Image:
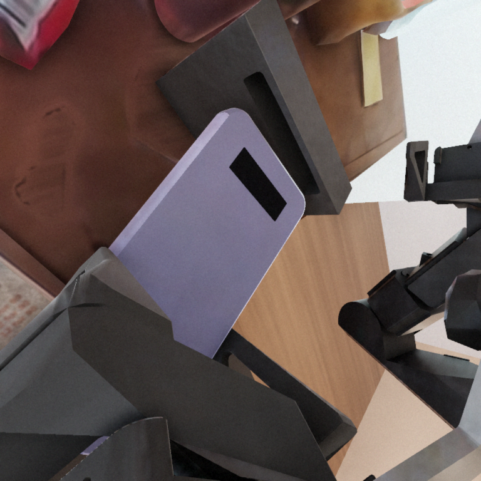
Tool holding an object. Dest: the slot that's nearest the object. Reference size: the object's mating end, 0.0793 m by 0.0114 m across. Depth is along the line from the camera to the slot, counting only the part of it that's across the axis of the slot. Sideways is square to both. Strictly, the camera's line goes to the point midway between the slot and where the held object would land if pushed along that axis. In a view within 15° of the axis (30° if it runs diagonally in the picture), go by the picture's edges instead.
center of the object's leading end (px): (273, 158)
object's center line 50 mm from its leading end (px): (224, 228)
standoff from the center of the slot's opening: 14.1 mm

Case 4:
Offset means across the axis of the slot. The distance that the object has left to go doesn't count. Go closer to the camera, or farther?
Closer.

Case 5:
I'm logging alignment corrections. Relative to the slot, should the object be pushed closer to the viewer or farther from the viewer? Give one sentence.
It should be pushed closer to the viewer.
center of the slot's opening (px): (286, 142)
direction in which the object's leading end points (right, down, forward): [0.55, -0.80, 0.23]
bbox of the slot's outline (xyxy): [242, 69, 322, 195]

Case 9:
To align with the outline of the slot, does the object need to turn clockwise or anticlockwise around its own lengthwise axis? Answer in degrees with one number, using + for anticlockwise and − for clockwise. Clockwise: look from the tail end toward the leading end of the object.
0.2
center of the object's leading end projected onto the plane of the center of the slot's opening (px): (284, 143)

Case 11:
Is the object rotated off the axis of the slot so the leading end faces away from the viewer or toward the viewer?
toward
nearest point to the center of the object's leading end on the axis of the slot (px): (275, 157)
